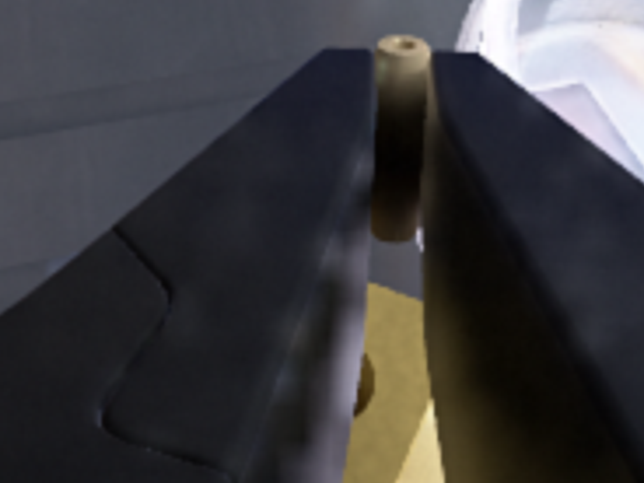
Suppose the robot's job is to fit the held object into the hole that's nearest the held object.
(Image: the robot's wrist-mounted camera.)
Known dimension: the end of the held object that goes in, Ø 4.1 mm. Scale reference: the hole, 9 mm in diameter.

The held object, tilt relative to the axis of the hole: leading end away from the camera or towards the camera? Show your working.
If it were straight, the held object would be seen about 44° from end-on
It's seen about 59° from end-on
Its tail end leans 59 - 44 = 15° away from the camera, so its leading end points towards the camera
Answer: Towards
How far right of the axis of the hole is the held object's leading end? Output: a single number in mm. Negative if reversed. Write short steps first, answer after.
Leading end at (393, 230), hole at (321, 380)
Gap along the axis ≈ 17.2 mm
Pushed straight in, it lands at (381, 378)
Its miss has a component of 59.7 px right
Scale that way ≈ 11.74 px/mm
Offset = 59.7 / 11.74 = 5.1 mm
Answer: 5.1
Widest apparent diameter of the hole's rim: 107 px
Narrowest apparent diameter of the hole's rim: 94 px
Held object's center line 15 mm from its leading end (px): (402, 51)
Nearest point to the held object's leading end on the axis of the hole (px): (328, 231)
